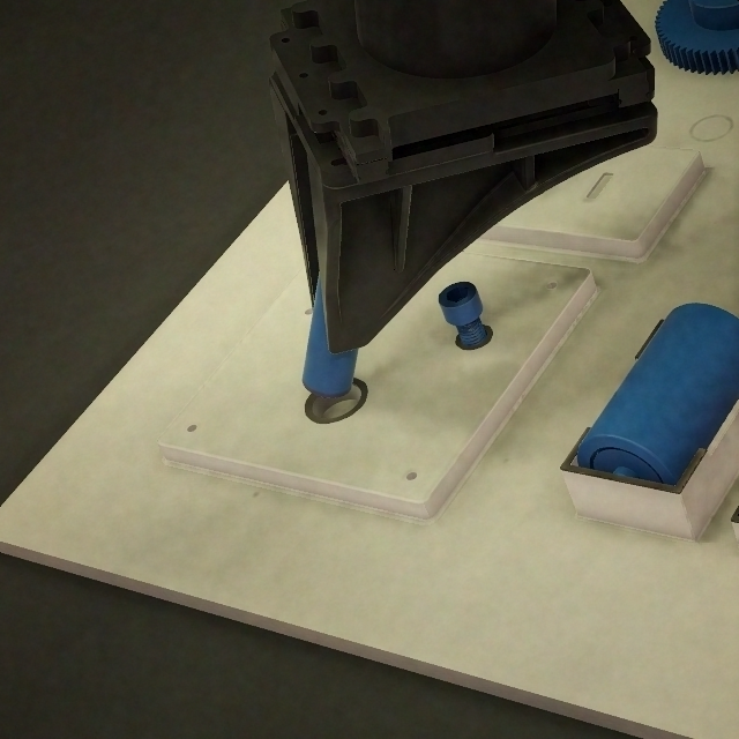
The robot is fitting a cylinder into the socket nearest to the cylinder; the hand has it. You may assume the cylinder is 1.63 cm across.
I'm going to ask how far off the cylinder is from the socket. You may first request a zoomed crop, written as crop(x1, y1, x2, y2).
crop(270, 330, 390, 450)
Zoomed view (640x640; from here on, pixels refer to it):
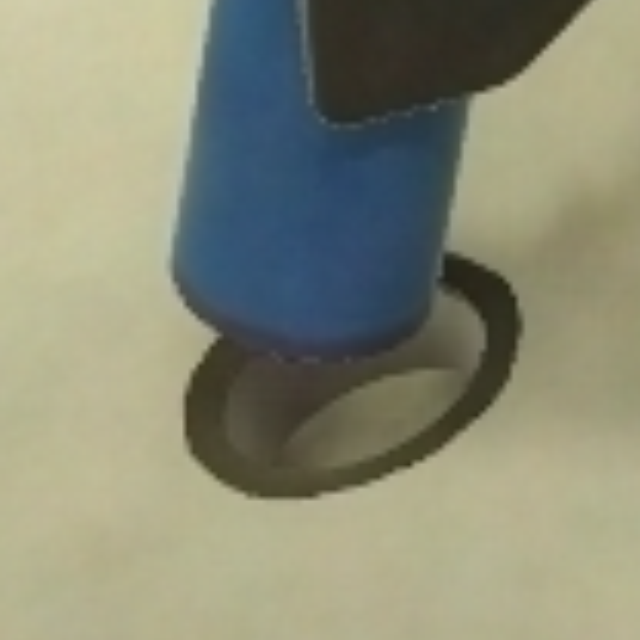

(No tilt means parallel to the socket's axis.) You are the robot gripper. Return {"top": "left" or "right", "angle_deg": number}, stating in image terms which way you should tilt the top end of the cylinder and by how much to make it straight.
{"top": "left", "angle_deg": 26}

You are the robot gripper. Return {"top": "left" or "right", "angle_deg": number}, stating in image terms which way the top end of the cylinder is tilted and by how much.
{"top": "right", "angle_deg": 26}

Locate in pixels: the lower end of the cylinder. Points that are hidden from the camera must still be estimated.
(301, 283)

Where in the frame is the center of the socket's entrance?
(351, 372)

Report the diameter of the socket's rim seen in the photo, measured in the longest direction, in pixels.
282

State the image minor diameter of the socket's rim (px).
171

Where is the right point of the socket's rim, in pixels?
(480, 314)

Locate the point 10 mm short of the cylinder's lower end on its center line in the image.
(324, 153)

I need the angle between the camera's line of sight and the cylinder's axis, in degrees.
52

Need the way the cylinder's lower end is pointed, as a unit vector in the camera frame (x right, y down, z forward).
[-0.15, 0.78, 0.61]

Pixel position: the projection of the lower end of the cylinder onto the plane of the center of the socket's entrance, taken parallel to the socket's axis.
(342, 374)

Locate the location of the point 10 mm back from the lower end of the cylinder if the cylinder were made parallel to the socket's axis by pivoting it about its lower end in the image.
(246, 161)
